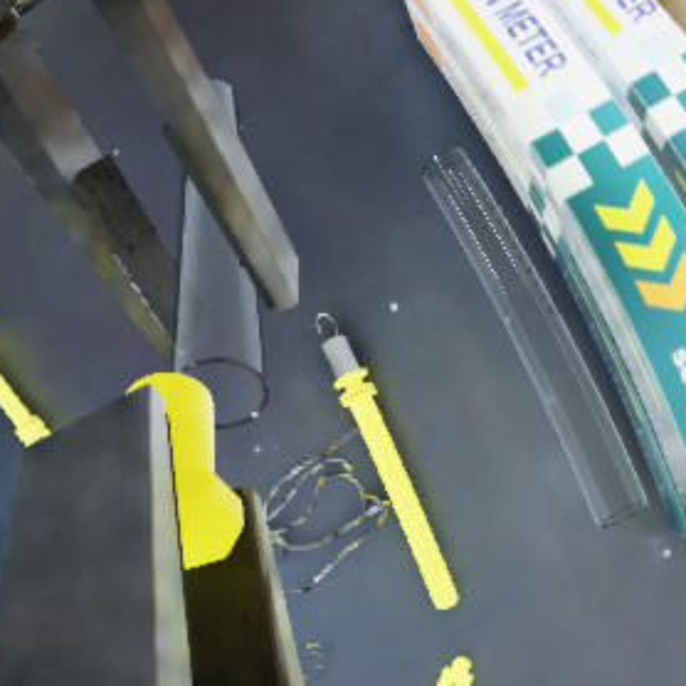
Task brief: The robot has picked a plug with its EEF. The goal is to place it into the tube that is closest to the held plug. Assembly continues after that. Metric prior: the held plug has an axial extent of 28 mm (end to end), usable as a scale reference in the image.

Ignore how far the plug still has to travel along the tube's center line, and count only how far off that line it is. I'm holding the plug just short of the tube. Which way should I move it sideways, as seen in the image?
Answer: Right.
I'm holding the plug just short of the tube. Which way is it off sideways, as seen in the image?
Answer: Left.
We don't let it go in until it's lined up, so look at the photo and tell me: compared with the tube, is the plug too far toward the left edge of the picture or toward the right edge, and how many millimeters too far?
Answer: Toward the left edge, 9.0 mm
